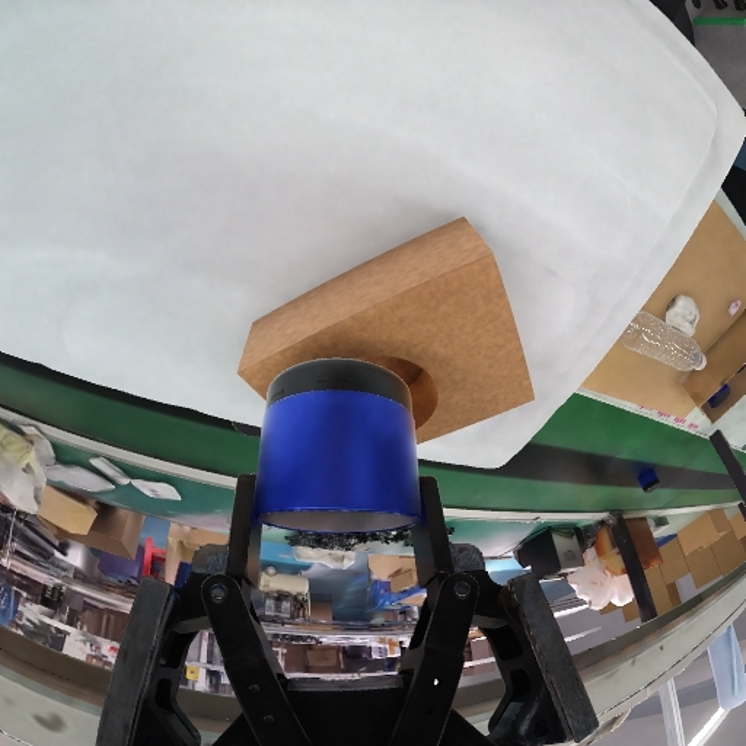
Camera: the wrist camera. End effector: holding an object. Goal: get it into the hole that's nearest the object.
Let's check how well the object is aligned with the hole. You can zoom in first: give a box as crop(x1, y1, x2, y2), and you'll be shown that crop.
crop(140, 210, 590, 660)
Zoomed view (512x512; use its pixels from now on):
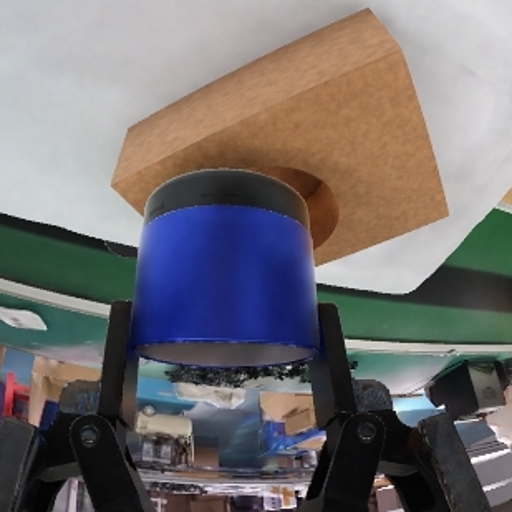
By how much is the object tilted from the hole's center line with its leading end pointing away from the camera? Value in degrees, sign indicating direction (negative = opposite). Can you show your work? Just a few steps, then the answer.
If it were straight, the object would be seen about 46° from end-on
It's seen about 61° from end-on
Its tail end leans 61 - 46 = 15° further from the camera, so its leading end points nearer to the camera
So: -15
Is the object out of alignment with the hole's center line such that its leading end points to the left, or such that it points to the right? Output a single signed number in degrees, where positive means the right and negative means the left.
2
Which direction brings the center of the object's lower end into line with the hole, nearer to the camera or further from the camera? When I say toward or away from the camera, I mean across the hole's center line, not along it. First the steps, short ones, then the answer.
Leading end at (226, 206), hole at (267, 221)
Gap along the axis ≈ 13.6 mm
Pushed straight in, it lands at (226, 181)
Its miss has a component of 41.9 px nearer to the camera
Scale that way ≈ 1.74 px/mm
Offset = 41.9 / 1.74 = 24.1 mm
So: Further
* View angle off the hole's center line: 48°
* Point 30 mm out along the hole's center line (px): (272, 280)
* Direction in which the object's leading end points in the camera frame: [-0.03, -0.85, 0.53]
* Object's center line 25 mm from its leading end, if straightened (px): (226, 262)
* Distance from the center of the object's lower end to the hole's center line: 28.8 mm
